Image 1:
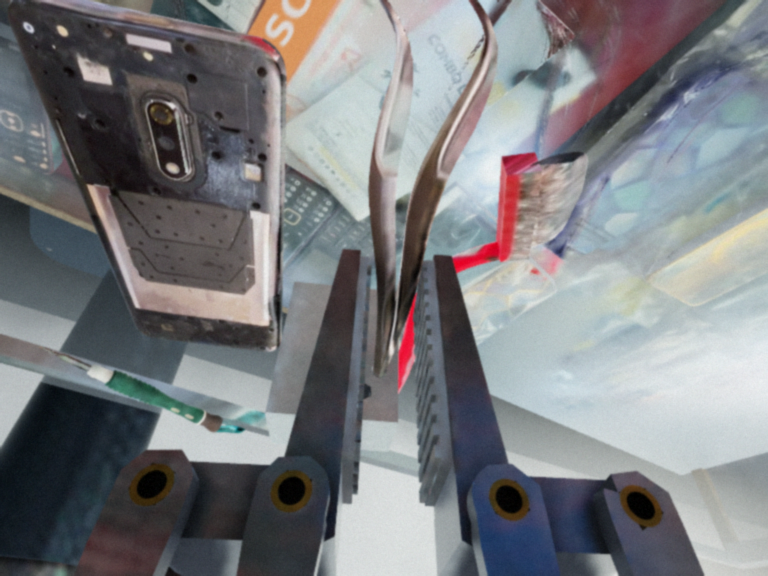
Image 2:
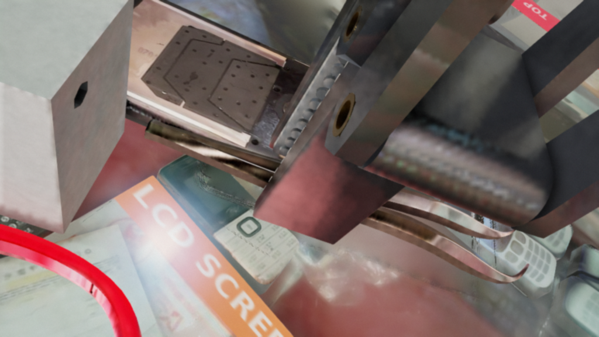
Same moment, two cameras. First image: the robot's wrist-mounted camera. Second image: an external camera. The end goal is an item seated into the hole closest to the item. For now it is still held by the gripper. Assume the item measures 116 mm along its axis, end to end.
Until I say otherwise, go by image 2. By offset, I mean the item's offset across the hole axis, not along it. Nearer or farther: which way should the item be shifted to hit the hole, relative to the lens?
Farther

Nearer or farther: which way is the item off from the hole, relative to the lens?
Nearer

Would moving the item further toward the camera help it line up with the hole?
No

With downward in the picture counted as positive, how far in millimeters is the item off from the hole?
+2 mm

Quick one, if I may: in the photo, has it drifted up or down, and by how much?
Down, 2 mm
